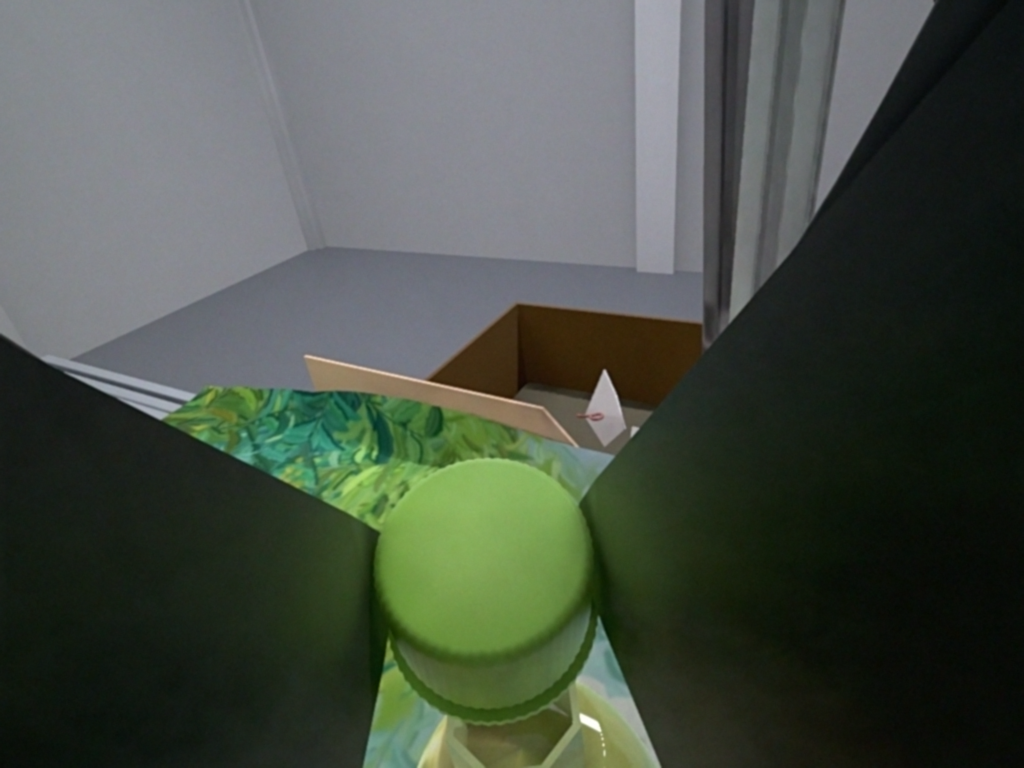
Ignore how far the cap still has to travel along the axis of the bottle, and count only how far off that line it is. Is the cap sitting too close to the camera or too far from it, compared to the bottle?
Too close

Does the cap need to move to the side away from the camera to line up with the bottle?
Yes

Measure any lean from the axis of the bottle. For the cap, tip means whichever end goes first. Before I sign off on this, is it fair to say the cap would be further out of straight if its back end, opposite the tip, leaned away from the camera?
No

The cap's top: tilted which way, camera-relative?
Toward the camera.
